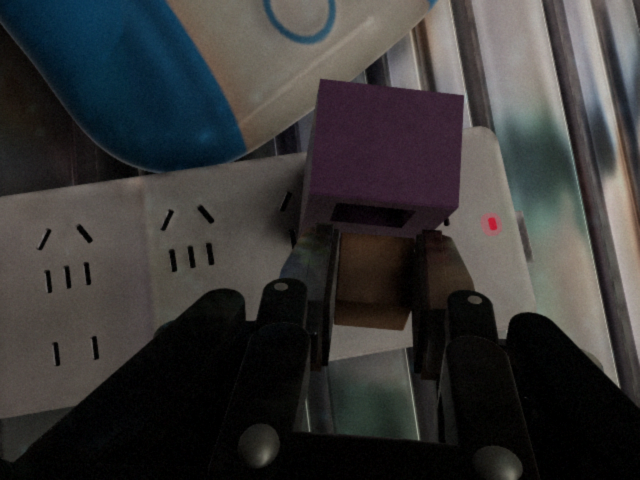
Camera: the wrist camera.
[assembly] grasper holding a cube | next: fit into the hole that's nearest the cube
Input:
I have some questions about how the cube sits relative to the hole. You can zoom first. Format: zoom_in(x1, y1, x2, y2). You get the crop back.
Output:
zoom_in(270, 160, 460, 350)
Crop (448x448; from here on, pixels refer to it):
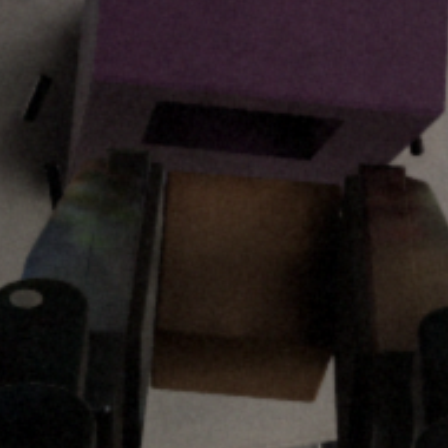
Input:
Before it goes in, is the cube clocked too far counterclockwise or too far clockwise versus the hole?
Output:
counterclockwise
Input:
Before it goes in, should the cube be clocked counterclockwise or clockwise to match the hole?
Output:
clockwise
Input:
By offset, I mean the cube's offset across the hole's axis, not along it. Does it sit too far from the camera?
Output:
Yes.
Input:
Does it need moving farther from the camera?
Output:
No.
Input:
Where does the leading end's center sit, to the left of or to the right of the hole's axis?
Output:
right
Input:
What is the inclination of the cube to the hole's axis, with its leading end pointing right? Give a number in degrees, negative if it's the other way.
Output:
-1
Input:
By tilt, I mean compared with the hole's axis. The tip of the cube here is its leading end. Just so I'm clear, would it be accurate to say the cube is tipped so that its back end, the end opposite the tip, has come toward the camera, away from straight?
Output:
Yes
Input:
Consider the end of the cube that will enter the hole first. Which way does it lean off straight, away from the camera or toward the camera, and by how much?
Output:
Away from the camera, 13°
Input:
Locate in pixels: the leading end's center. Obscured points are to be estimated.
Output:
(247, 211)
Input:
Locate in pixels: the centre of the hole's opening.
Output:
(238, 132)
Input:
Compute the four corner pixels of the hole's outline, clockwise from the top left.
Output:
(157, 100), (345, 119), (310, 160), (140, 143)
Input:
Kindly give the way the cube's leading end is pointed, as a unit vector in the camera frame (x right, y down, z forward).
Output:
[0.09, -0.90, 0.43]
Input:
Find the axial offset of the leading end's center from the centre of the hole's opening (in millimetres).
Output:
8.6 mm
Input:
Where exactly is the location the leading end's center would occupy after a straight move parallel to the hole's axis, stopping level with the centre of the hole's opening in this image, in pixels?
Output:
(253, 140)
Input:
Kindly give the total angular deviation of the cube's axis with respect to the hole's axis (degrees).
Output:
13 degrees
